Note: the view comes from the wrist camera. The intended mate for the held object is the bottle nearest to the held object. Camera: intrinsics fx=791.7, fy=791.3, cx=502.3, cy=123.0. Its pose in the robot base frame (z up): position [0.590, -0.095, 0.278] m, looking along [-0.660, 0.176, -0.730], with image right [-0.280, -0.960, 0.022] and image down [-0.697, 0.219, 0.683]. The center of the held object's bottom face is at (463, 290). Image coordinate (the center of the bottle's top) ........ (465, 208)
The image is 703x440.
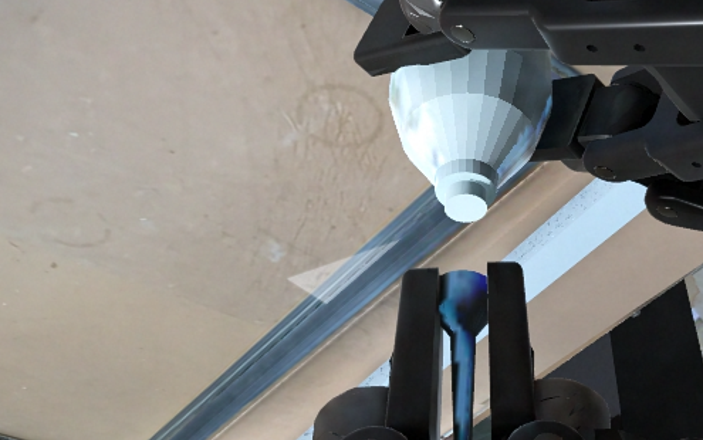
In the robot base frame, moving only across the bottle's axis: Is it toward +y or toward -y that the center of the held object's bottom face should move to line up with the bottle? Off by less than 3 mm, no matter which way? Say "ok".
ok

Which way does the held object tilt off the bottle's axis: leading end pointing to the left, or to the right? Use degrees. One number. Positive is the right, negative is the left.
0.1

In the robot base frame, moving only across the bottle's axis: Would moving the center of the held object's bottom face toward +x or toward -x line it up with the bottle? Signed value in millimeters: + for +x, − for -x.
1.8

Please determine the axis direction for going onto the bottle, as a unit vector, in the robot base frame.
[0.00, 0.00, -1.00]

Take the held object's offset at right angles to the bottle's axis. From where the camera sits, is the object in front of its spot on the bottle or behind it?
behind

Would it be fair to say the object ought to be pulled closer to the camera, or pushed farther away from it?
pulled

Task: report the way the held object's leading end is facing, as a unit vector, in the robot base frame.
[0.02, -0.01, -1.00]

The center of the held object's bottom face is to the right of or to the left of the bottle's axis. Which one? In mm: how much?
Left, 0.3 mm
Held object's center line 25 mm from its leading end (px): (460, 414)
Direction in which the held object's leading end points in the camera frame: [-0.02, -0.70, 0.72]
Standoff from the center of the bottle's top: 19.0 mm
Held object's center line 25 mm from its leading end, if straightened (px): (461, 412)
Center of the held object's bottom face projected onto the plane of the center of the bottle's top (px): (464, 214)
